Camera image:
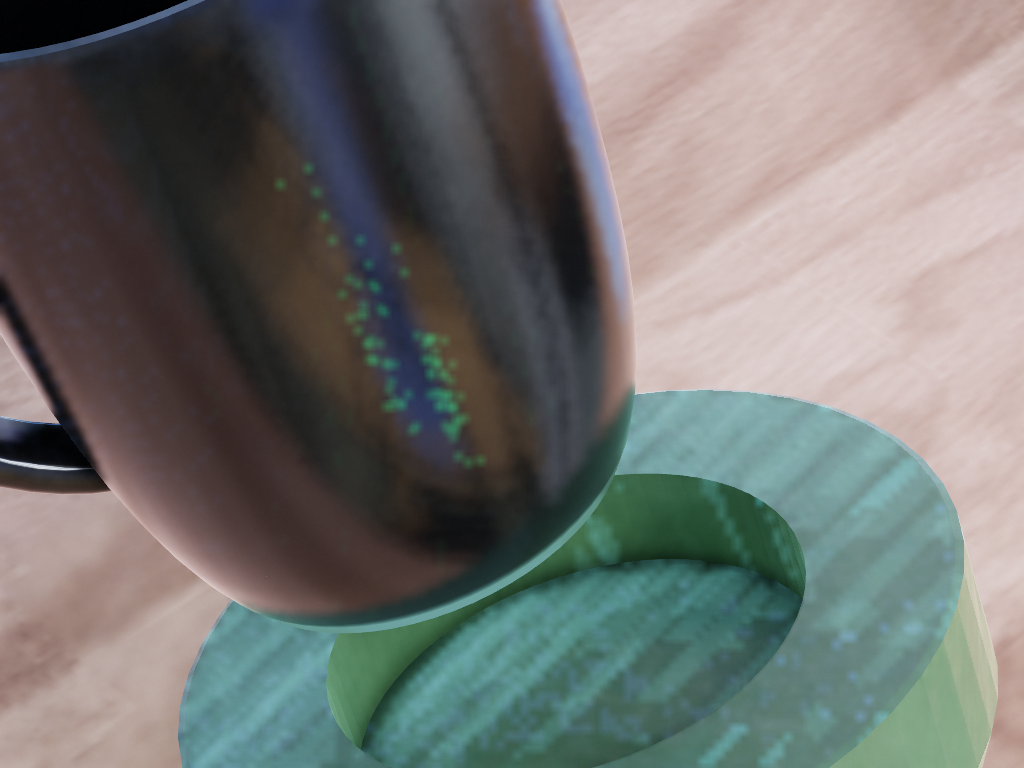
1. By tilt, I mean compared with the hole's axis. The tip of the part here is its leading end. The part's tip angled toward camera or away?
away
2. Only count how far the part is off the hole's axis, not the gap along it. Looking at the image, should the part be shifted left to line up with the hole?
No
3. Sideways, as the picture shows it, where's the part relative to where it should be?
Too far left
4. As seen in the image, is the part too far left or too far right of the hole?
Too far left
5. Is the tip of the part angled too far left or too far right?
Too far right
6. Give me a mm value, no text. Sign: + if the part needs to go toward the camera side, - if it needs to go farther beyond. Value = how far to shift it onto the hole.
-16.9
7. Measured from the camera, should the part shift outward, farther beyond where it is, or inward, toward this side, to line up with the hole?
Outward
